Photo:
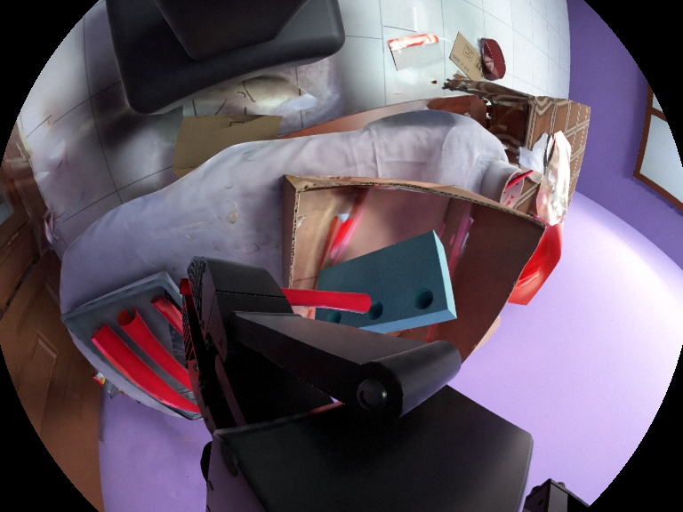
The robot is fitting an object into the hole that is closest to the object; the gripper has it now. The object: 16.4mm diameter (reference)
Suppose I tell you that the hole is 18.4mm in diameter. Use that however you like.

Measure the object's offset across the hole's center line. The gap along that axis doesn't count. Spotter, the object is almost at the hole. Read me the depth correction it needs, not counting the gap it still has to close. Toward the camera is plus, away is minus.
-2 mm
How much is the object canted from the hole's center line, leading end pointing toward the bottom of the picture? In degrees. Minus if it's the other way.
-18
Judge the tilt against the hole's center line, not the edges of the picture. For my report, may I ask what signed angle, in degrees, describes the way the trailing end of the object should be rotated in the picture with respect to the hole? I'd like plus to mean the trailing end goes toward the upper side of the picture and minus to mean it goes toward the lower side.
+18°
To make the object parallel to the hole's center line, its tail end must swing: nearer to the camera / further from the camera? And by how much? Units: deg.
4° nearer
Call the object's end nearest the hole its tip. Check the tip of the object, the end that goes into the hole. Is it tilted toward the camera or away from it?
Toward the camera
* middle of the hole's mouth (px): (374, 309)
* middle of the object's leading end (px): (363, 303)
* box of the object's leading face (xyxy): [356, 293, 371, 313]
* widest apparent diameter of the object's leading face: 20 px
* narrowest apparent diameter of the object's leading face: 14 px
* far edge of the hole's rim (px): (366, 306)
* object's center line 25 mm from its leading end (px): (340, 302)
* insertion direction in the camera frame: [0.60, 0.43, 0.67]
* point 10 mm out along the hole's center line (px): (368, 306)
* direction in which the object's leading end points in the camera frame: [0.76, 0.17, 0.62]
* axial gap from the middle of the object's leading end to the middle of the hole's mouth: 20 mm
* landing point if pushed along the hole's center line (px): (376, 310)
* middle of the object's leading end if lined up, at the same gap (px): (361, 303)
